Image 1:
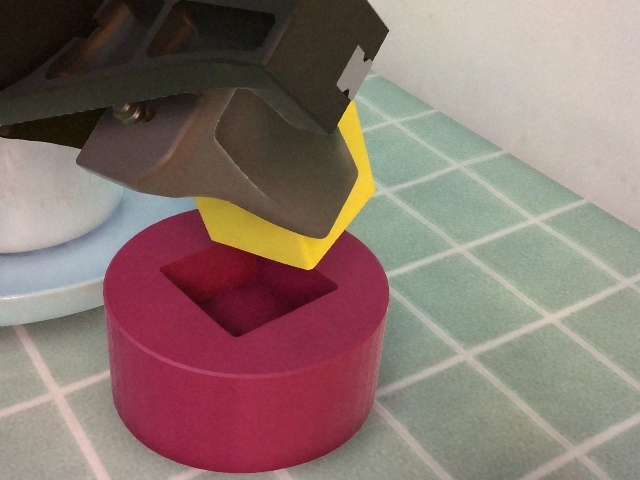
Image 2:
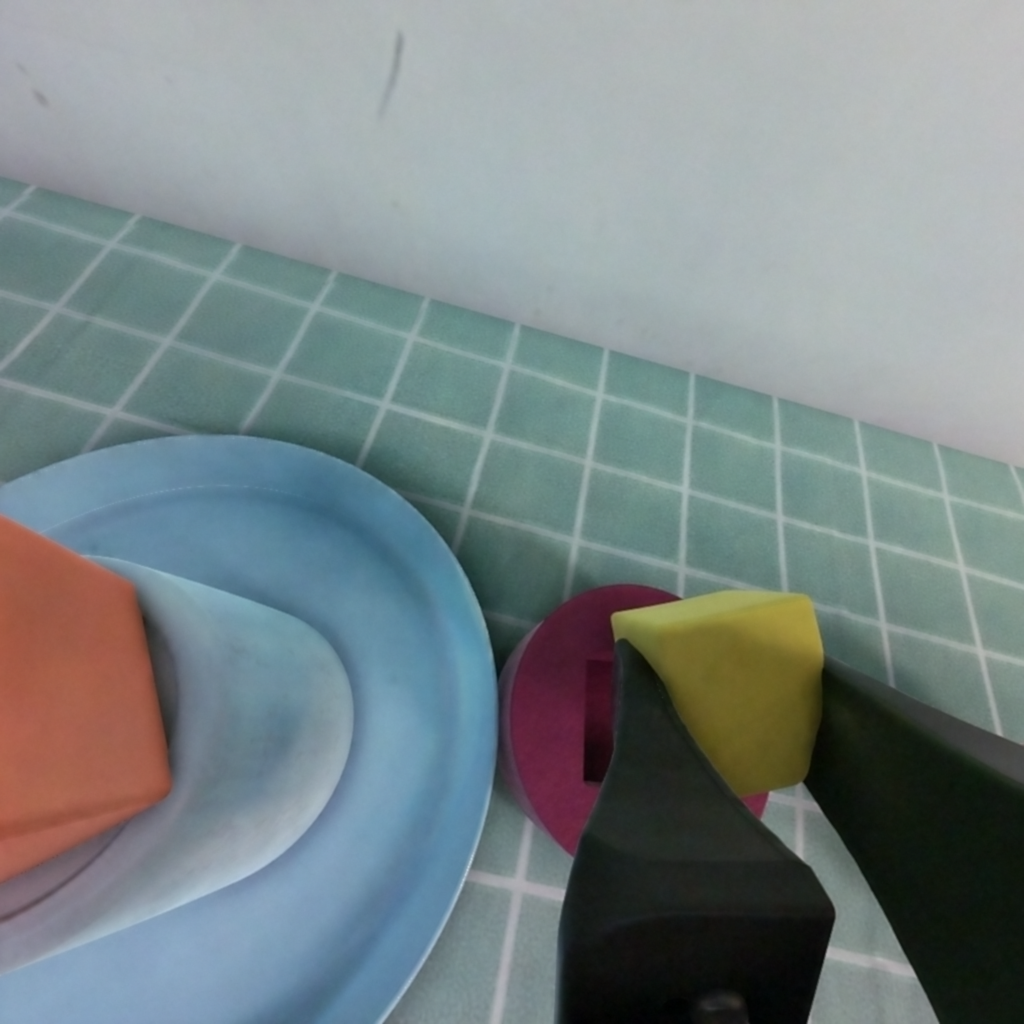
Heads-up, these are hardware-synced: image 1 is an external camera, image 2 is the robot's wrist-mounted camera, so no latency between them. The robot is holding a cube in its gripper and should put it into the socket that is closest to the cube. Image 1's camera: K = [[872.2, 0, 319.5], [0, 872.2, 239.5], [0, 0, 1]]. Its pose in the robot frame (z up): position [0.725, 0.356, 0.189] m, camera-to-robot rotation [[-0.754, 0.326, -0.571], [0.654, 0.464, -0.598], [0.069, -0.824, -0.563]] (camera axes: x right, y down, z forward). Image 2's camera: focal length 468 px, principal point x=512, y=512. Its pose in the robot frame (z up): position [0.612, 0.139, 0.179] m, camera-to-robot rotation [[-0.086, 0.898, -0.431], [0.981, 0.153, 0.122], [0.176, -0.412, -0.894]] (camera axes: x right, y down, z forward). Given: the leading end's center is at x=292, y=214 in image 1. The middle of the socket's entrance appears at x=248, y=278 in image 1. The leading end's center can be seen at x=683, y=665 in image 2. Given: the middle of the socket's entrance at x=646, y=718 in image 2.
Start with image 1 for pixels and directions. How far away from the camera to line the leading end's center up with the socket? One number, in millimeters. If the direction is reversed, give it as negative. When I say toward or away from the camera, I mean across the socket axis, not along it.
-6

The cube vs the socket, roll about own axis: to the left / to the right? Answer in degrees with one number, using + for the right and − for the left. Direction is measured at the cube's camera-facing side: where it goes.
16

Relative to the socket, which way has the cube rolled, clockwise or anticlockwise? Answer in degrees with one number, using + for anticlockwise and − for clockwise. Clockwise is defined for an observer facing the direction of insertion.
16

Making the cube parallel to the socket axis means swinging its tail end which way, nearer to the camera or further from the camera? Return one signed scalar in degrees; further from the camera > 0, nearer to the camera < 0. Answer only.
7

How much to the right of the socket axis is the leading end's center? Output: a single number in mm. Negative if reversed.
11

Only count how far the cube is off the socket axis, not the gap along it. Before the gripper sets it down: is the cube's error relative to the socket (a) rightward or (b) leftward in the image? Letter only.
a

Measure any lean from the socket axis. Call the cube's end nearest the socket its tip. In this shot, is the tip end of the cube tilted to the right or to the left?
It's tilted to the right.

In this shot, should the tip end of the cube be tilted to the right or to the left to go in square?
It should be tilted to the left.
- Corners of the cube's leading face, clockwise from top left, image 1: x=277, y=165, x=377, y=188, x=310, y=271, x=207, y=239
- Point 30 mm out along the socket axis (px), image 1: x=251, y=186
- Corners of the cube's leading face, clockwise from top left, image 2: x=608, y=610, x=730, y=589, x=760, y=721, x=633, y=746
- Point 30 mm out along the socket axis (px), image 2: x=703, y=716
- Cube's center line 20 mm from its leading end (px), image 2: x=722, y=681
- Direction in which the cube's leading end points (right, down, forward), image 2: [-0.07, 0.15, 0.99]
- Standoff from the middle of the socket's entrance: 18 mm
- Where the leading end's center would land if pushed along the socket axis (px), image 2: x=653, y=672
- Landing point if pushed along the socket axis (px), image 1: x=289, y=267
